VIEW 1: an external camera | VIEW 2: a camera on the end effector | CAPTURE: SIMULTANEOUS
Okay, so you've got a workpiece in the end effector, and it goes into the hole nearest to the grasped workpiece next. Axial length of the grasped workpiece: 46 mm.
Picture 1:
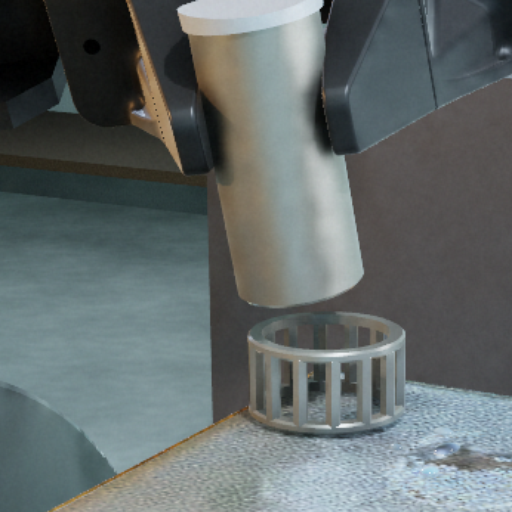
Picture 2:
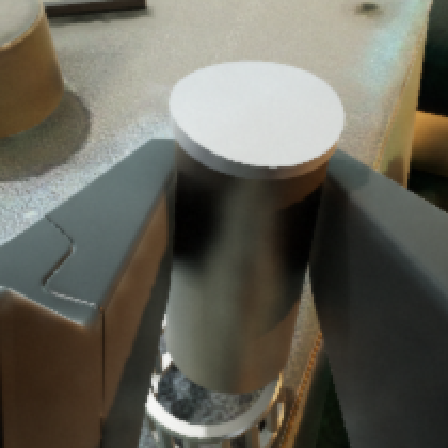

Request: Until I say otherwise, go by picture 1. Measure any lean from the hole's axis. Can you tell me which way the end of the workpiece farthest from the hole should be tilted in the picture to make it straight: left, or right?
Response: Right
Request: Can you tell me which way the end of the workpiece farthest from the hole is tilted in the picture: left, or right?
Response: Left
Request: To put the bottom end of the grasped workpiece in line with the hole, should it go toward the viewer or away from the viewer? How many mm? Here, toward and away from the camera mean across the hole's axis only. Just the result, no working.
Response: toward, 0.5 mm
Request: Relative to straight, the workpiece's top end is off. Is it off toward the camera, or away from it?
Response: toward
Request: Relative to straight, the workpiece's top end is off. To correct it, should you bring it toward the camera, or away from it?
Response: away
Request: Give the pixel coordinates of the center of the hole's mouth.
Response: (326, 332)
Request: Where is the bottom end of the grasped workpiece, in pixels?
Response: (301, 285)
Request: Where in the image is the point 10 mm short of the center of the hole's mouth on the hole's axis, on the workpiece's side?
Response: (326, 270)
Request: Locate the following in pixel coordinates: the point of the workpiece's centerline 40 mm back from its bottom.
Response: (256, 35)
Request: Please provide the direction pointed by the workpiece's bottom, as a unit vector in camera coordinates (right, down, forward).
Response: [0.17, 0.92, 0.36]
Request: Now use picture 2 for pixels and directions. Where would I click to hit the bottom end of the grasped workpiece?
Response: (227, 337)
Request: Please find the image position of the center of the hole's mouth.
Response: (207, 362)
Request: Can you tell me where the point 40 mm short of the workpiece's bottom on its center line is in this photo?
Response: (251, 140)
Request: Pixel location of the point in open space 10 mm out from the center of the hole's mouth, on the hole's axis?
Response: (201, 329)
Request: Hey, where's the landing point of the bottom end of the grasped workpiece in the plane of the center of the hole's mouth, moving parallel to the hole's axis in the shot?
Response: (230, 362)
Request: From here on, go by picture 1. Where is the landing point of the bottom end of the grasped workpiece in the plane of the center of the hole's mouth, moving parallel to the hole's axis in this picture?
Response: (301, 331)
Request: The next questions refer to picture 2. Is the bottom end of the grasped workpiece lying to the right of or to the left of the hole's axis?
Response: right
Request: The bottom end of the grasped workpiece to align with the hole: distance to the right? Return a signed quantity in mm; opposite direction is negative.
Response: -3.9
